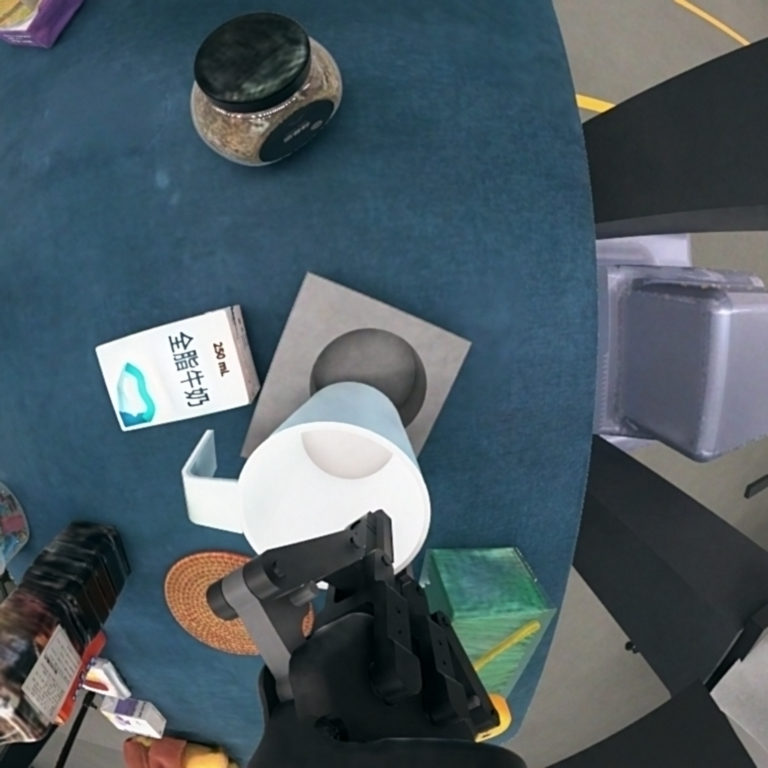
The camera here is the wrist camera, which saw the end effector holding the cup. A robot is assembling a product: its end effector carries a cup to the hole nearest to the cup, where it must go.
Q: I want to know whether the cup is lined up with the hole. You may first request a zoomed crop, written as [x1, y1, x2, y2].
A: [160, 210, 540, 590]
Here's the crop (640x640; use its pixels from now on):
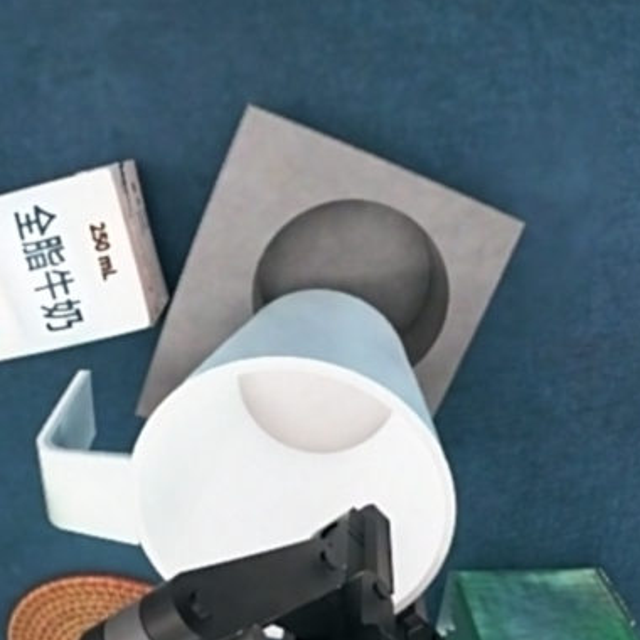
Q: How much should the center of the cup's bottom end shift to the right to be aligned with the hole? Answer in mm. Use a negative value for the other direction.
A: 17
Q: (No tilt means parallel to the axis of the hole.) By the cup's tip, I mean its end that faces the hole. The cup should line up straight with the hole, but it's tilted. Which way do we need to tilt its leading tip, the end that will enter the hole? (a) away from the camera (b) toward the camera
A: b
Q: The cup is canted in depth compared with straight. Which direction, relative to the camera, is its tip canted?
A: Away from the camera
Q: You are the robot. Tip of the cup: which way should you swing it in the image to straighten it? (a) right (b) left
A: b
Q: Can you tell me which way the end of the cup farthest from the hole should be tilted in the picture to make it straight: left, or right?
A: Right
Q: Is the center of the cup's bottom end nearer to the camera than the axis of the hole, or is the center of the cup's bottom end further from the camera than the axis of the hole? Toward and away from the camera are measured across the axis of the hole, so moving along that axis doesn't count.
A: Further
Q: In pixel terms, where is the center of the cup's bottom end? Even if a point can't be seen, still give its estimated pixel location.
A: (319, 375)
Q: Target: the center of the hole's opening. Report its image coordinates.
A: (351, 298)
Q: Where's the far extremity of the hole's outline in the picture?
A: (367, 389)
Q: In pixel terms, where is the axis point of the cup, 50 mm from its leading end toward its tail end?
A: (307, 429)
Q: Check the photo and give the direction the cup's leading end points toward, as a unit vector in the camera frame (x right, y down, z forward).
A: [-0.01, -0.21, 0.98]
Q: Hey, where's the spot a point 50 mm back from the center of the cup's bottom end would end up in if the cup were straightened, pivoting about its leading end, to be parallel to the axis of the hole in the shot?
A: (325, 435)
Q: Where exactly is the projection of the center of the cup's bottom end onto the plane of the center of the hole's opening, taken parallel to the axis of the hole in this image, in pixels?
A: (319, 371)
